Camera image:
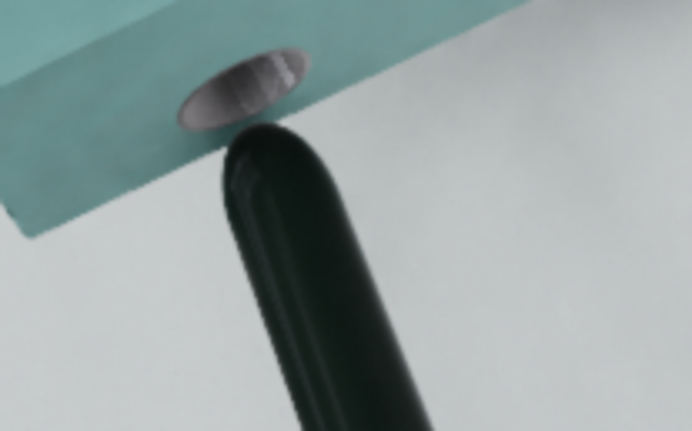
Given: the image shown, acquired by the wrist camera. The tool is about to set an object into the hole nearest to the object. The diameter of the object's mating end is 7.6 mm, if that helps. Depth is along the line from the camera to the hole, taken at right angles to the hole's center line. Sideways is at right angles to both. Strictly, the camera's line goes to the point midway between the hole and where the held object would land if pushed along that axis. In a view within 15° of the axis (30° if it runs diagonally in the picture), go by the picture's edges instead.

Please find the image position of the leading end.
(253, 126)
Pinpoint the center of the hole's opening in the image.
(244, 90)
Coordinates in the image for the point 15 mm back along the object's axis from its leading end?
(330, 331)
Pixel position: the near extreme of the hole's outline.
(231, 68)
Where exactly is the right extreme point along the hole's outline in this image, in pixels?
(304, 59)
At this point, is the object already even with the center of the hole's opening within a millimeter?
Yes
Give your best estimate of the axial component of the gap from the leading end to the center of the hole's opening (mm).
0.6 mm
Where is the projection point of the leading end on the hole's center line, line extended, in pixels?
(248, 98)
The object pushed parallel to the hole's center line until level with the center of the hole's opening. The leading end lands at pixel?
(248, 118)
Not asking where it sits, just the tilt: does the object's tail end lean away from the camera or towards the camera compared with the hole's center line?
Towards
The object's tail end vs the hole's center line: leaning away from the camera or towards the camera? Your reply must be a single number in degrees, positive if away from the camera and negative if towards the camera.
-5
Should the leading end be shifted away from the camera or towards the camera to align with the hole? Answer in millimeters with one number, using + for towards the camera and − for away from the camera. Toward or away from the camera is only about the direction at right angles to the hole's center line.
+5.0
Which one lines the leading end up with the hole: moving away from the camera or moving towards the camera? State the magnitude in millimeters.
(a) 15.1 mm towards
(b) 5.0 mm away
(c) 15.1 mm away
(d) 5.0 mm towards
d
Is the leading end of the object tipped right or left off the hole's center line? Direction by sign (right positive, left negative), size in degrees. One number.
+8
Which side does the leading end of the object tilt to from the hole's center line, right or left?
Right
